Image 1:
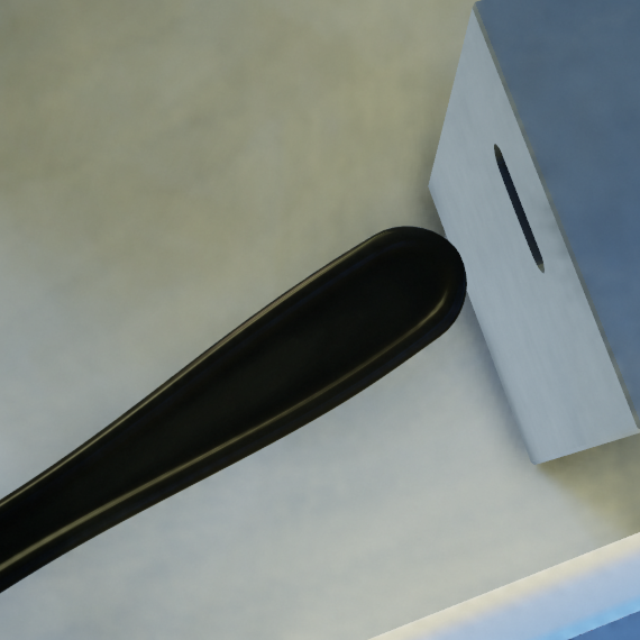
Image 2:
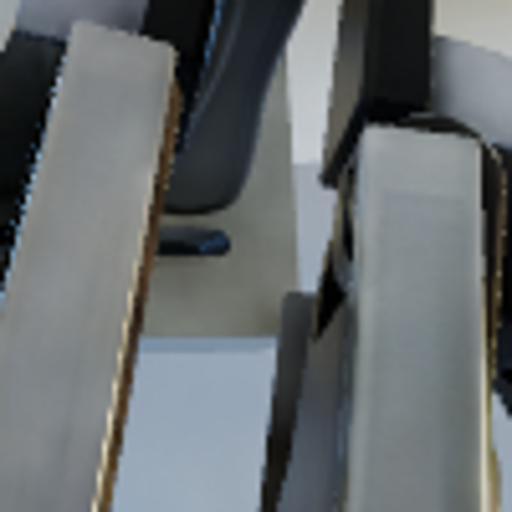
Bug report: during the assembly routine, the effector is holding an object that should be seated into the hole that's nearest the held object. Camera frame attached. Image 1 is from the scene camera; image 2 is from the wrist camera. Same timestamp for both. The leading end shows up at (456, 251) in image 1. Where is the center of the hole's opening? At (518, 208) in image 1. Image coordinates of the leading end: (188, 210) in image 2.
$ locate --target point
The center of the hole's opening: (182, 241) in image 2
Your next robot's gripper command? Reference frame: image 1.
Tilt the object's rear end 15° toward the top of the picture and 2° toward the viewer, pivoting on its leading end. Shift the object 3.2 mm toward the top of the picture and 3.4 mm toward the viewer. Then guide it straight in.
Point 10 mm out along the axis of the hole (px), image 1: (458, 228)
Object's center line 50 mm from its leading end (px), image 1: (190, 428)
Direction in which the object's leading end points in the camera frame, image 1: [0.83, -0.55, 0.06]
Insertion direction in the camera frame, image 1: [0.94, -0.32, 0.11]
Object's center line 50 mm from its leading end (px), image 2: (214, 121)
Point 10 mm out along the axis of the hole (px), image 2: (198, 232)
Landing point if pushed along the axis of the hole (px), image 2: (171, 221)
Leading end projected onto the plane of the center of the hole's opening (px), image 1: (520, 229)

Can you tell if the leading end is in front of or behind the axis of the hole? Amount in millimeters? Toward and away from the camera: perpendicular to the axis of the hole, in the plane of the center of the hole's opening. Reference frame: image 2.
In front, 0.3 mm

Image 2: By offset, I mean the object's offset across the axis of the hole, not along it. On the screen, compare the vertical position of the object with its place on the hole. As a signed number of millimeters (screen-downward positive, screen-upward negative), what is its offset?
-4.7 mm

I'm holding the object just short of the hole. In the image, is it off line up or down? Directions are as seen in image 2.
up

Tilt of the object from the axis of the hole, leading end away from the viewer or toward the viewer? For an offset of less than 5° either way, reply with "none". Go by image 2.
Away

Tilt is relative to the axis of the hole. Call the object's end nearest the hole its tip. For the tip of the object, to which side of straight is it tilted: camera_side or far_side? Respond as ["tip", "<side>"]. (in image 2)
["tip", "far_side"]
